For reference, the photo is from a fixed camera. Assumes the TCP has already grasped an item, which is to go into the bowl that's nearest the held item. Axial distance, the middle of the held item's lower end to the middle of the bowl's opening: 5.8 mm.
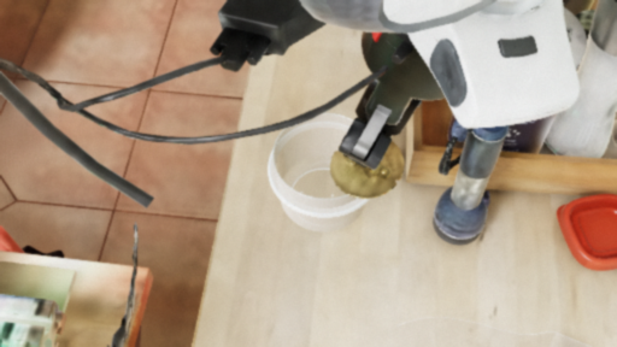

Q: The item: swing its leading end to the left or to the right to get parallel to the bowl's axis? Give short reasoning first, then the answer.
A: Leading end at (367, 166)
10 mm back along its center line: (366, 159)
If it were straight, that would be at (367, 159)
The difference has a component of 1.7 px to the left
At about 1.27 px/mm, that's 1.7 / 1.27 = 1.3 mm
Its top leans asin(1.3 / 10) = 7° that way, so its leading end points to the right
So: left
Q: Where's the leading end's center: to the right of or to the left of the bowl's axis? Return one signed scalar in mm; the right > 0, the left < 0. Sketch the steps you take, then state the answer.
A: Leading end at (367, 166), bowl at (324, 154)
Gap along the axis ≈ 5.8 mm
Pushed straight in, it lands at (366, 169)
Its miss has a component of 42.7 px to the right
Scale that way ≈ 1.23 px/mm
Offset = 42.7 / 1.23 = 34.7 mm
So: +34.7
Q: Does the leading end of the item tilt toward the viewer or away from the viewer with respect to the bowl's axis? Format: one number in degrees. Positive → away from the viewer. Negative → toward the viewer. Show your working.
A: If it were straight, the item would be seen about 34° from end-on
It's seen about 31° from end-on
Its top leans 34 - 31 = 3° toward the viewer, so its leading end points away from the viewer
So: +3
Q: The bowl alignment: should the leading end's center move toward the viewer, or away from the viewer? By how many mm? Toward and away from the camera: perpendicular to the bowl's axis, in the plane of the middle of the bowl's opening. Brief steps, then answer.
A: Leading end at (367, 166), bowl at (324, 154)
Gap along the axis ≈ 5.8 mm
Pushed straight in, it lands at (366, 169)
Its miss has a component of 12.7 px toward the viewer
Scale that way ≈ 1.02 px/mm
Offset = 12.7 / 1.02 = 12.5 mm
So: 12.5 mm away
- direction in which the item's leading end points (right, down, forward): [0.14, 0.50, 0.86]
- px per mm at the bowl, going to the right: 1.2
